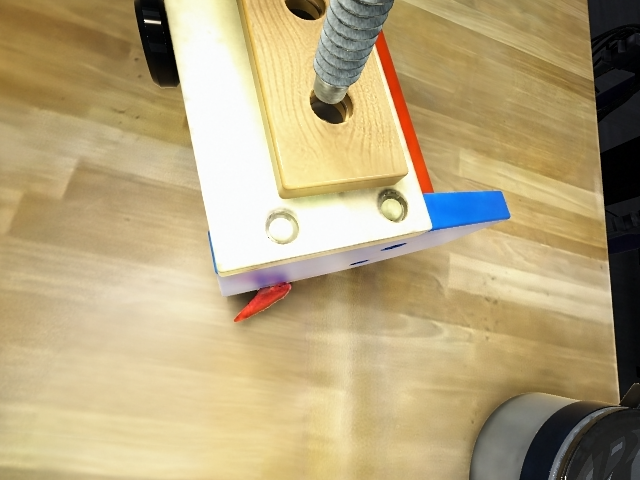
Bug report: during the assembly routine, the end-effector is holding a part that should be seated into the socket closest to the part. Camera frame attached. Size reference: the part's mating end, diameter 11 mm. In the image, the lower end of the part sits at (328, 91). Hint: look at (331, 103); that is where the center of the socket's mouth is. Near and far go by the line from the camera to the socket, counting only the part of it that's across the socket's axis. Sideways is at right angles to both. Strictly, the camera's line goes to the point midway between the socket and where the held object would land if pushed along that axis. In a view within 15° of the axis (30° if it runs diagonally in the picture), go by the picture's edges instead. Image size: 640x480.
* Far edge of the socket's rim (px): (339, 86)
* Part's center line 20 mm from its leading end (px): (354, 20)
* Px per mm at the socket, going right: 3.4
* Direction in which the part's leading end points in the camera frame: [-0.23, 0.28, 0.93]
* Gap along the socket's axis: 12 mm
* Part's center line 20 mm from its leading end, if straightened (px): (357, 24)
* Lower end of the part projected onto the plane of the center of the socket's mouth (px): (316, 119)

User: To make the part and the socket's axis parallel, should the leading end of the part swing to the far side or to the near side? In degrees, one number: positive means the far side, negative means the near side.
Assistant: 2

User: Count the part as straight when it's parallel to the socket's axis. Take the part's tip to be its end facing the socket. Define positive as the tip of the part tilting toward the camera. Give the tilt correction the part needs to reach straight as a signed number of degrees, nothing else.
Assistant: -2

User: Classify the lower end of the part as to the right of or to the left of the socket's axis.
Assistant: Left

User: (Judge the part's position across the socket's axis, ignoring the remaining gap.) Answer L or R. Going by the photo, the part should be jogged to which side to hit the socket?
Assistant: R

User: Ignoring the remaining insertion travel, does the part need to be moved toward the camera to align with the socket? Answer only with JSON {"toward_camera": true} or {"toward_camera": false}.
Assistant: {"toward_camera": false}

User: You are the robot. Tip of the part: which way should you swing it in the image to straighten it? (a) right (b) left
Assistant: b
